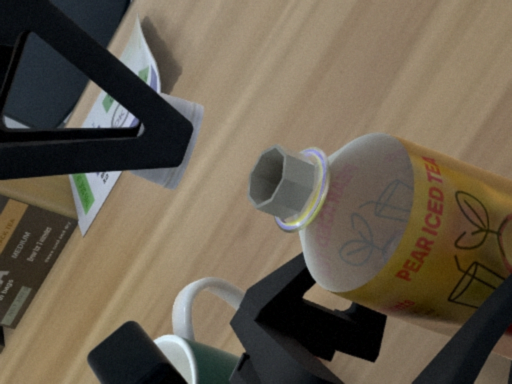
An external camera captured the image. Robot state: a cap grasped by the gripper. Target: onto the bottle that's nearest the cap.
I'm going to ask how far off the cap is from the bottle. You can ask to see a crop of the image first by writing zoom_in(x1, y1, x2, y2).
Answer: zoom_in(80, 20, 340, 280)
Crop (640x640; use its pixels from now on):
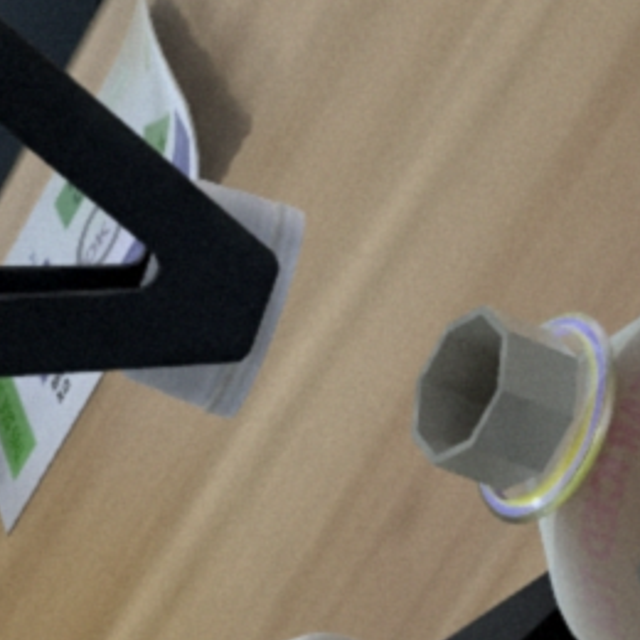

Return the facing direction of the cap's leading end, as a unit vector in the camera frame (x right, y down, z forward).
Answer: [0.92, 0.32, 0.20]

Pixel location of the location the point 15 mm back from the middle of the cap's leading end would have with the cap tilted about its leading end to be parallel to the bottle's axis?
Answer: (169, 277)

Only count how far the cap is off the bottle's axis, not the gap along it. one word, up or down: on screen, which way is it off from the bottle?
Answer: down

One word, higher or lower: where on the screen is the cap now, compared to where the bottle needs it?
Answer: lower

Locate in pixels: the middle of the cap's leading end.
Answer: (265, 315)

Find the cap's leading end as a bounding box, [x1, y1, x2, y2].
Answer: [226, 210, 305, 419]

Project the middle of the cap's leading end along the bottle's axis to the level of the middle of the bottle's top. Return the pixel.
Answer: (457, 389)

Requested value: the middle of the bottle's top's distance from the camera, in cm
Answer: 36.2 cm

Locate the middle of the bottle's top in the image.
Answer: (458, 384)

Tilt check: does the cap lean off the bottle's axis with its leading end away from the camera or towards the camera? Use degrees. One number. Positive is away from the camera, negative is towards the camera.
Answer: -18.1

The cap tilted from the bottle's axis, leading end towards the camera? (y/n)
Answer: yes

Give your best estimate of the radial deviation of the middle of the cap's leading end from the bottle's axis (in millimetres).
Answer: 0.8 mm
